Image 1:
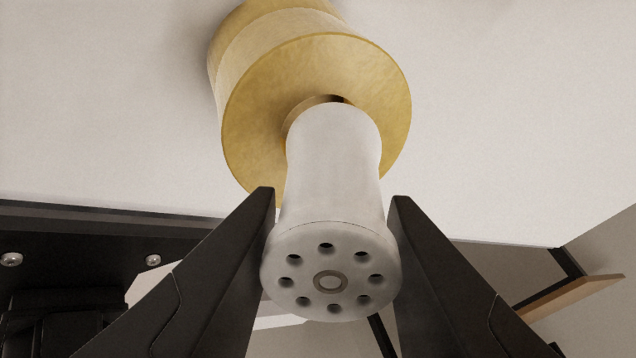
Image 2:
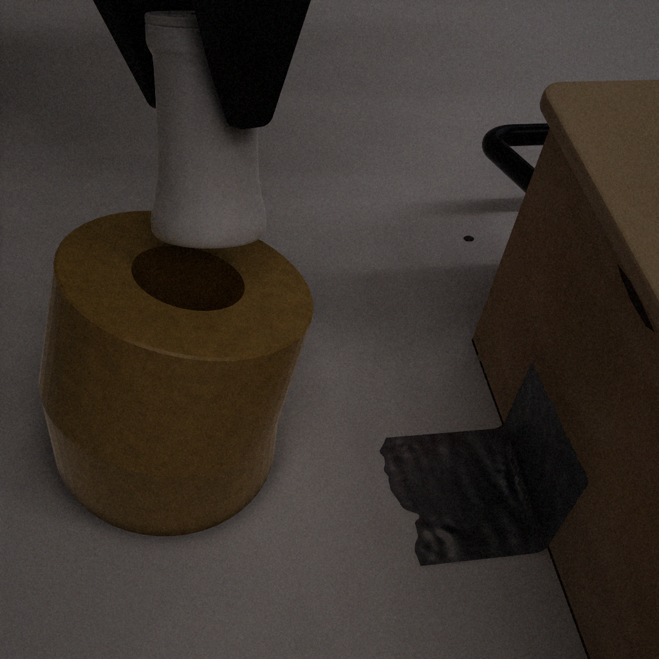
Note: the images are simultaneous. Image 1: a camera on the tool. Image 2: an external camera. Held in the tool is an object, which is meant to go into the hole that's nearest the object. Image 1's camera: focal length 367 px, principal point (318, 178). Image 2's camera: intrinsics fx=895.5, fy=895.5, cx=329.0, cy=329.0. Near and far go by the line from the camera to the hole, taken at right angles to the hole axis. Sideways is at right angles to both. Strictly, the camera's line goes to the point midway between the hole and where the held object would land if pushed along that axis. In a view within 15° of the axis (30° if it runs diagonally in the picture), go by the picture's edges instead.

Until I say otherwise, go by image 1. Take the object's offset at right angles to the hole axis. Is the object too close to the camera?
Yes.

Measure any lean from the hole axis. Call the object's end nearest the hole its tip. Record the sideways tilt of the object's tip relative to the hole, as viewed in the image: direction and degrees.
Right, 16°
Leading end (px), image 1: (333, 143)
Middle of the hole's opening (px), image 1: (322, 135)
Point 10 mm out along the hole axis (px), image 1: (330, 148)
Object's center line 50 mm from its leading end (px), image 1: (330, 261)
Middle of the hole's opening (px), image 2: (188, 276)
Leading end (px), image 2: (209, 233)
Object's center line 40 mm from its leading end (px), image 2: (206, 79)
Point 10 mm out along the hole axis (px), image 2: (196, 245)
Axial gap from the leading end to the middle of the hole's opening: 13.1 mm
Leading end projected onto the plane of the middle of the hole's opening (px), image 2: (199, 274)
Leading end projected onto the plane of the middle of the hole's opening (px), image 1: (322, 125)

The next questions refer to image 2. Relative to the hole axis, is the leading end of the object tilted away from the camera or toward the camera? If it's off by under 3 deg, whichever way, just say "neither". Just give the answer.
Toward

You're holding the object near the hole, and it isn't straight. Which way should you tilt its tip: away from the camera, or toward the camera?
away
